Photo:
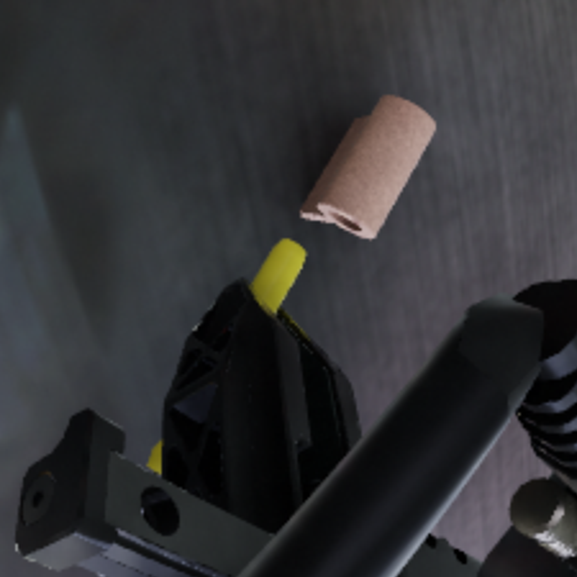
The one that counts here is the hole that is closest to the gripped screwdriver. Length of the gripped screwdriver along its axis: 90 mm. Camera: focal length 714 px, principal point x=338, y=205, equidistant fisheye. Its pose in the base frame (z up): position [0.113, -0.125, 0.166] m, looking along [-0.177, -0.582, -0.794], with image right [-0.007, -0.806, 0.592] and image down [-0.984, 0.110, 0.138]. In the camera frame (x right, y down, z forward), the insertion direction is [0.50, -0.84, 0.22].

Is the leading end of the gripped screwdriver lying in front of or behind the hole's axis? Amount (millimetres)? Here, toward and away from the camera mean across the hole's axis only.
Can't tell exactly from this view: somewhere between 11 mm in front and 2 mm behind. A closer look or another angle would help.

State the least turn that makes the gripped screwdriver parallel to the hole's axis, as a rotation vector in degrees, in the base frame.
[-5, -6, 5]

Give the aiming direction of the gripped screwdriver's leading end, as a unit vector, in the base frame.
[0.71, -0.69, -0.14]

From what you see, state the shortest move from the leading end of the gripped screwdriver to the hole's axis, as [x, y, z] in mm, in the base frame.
[-5.1, -6.5, 1.6]

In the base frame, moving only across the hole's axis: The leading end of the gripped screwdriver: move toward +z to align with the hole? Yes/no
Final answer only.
Yes

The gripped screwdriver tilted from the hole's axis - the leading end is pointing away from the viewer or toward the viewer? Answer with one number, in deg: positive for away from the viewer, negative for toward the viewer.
10

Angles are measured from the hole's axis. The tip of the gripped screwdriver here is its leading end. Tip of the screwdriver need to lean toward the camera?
Yes

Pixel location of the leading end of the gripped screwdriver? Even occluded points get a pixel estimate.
x=294, y=246

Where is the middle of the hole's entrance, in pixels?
x=345, y=221

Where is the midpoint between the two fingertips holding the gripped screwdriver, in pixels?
x=254, y=297

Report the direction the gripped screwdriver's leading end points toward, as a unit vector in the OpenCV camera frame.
[0.47, -0.80, 0.38]

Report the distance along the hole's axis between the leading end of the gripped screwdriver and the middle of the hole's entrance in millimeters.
12 mm

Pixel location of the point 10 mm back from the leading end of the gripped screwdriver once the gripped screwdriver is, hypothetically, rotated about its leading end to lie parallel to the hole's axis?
x=272, y=282

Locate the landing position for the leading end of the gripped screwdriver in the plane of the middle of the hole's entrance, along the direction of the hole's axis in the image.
x=319, y=203

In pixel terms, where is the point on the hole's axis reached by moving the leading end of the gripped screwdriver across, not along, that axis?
x=320, y=264
